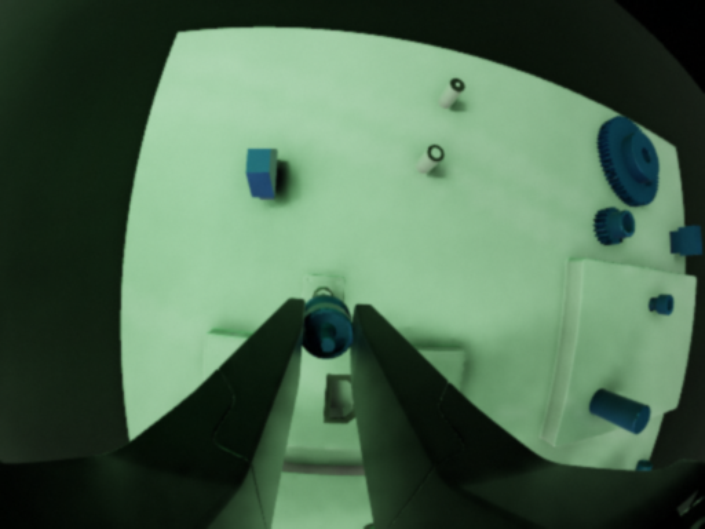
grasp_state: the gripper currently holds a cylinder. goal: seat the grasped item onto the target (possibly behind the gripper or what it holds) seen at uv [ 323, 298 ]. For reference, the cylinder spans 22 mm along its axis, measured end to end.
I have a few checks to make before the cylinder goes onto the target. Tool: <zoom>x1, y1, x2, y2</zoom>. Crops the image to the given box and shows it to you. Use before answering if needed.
<zoom>260, 230, 400, 370</zoom>
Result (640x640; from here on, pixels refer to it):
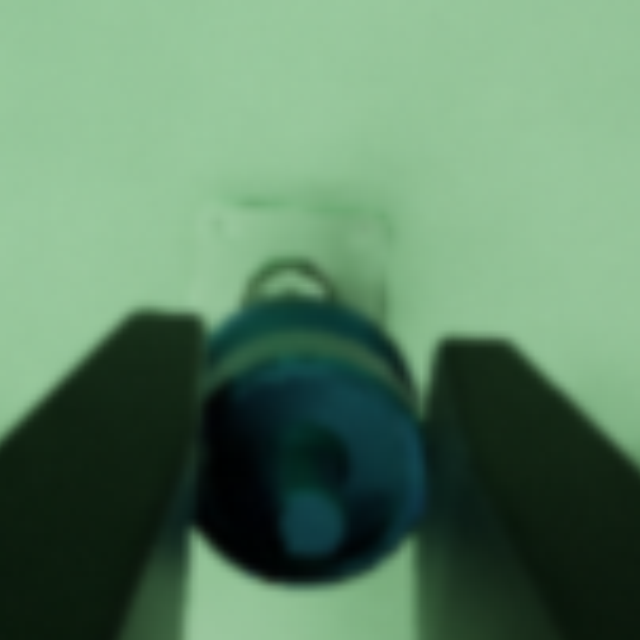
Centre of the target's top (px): (289, 312)
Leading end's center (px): (299, 403)
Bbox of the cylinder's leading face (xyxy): [182, 292, 415, 510]
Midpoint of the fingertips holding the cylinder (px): (289, 400)
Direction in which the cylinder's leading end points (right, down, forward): [-0.10, -0.11, 0.99]
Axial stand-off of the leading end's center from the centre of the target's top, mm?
Unclear from nearly end-on: roughly 25 to 39 mm. A side view would settle it.
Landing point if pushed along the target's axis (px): (295, 349)
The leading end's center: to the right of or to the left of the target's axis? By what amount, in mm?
Right, 0.5 mm
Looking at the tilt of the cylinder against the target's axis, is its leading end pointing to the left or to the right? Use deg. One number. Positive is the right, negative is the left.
-1
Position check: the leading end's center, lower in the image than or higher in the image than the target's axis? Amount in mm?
Lower, 3.2 mm
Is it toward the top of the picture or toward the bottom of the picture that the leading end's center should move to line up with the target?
Up
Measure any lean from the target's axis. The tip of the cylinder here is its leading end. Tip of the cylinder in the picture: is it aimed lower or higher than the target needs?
higher
